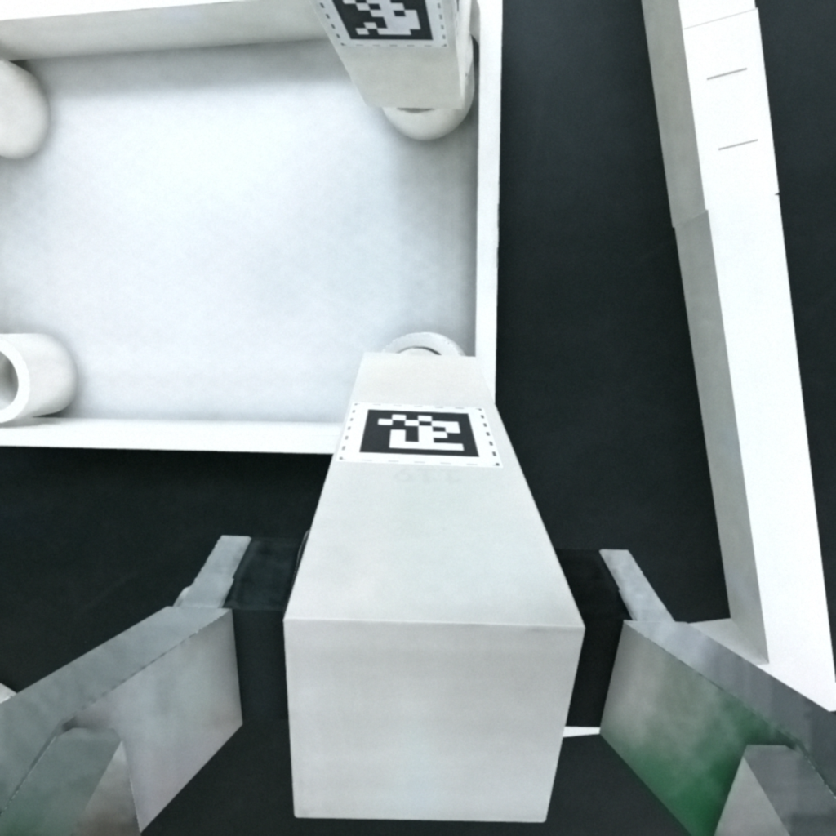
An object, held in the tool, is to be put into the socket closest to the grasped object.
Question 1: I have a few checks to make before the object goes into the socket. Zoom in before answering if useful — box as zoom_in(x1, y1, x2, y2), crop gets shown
zoom_in(270, 300, 480, 510)
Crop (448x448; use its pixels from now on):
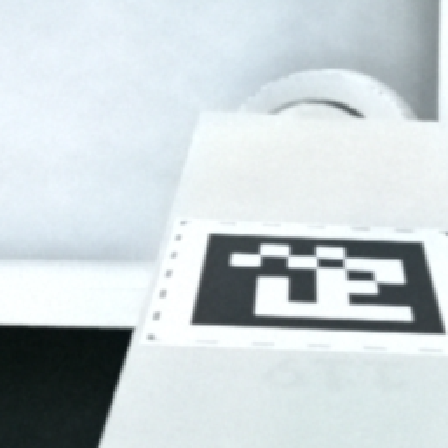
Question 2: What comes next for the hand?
Tilt the object's tail end 7.5 degrees to the left and 12.5 degrees toward the top of the picture, pivoting on its leading end. Shift the object 2.0 mm toward the bottom of the picture. Then guide it straight in.
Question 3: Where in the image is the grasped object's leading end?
(312, 166)
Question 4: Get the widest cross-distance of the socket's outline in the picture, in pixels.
156 px
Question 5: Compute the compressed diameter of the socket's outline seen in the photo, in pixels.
153 px
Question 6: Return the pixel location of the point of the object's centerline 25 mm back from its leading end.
(314, 225)
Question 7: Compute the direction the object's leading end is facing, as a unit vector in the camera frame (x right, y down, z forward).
[-0.01, -0.37, 0.93]
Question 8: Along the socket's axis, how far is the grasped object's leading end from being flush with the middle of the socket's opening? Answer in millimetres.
Can't tell exactly from nearly end-on: probably 0 to 19 mm. A side view would settle it.
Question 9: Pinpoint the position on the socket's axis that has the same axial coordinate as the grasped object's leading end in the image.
(310, 180)
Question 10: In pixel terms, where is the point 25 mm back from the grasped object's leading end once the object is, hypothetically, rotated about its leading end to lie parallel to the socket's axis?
(288, 184)
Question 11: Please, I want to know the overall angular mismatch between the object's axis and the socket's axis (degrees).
14.7 degrees
